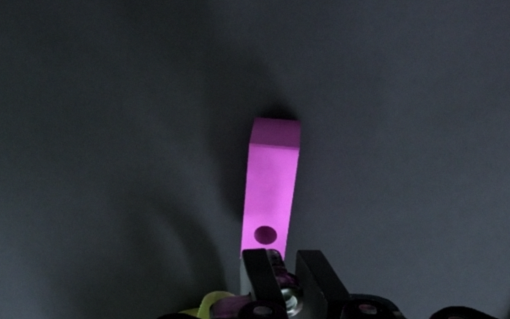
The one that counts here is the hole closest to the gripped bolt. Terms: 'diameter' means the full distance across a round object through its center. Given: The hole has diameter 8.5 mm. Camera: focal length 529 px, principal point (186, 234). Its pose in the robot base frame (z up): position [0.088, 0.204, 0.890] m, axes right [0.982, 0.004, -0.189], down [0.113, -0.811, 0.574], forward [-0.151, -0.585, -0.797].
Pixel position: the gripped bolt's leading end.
(269, 258)

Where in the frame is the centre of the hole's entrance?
(265, 235)

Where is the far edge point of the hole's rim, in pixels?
(264, 244)

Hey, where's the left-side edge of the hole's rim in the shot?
(253, 234)

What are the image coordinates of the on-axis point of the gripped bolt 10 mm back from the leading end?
(276, 275)

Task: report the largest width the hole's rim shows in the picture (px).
23

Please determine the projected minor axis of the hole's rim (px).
19

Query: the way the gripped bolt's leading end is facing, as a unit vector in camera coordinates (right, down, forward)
[-0.06, -0.52, 0.85]

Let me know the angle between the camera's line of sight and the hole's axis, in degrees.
35

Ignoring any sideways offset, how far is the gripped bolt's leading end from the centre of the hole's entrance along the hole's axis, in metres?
0.0185 m

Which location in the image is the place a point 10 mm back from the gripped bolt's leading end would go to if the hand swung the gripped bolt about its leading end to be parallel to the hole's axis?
(267, 277)

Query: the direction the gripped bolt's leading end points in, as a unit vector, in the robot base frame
[-0.25, -0.08, -0.97]

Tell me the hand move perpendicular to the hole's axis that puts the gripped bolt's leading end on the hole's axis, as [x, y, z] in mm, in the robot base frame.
[-2.4, -3.8, 0.0]

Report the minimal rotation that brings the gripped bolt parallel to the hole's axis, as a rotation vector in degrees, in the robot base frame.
[5, -14, 0]

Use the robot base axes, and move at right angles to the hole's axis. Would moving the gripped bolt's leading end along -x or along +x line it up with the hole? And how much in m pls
0.0024 m -x

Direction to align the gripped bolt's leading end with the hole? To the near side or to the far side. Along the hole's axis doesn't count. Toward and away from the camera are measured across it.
Far side

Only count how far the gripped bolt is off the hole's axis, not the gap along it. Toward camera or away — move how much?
3.8 mm away from the camera.

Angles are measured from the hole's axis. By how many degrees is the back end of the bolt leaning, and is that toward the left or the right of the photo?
14°, toward the right.

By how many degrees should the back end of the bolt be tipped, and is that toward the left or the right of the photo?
14°, toward the left.

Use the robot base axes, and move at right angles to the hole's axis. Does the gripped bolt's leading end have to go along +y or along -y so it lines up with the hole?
-y
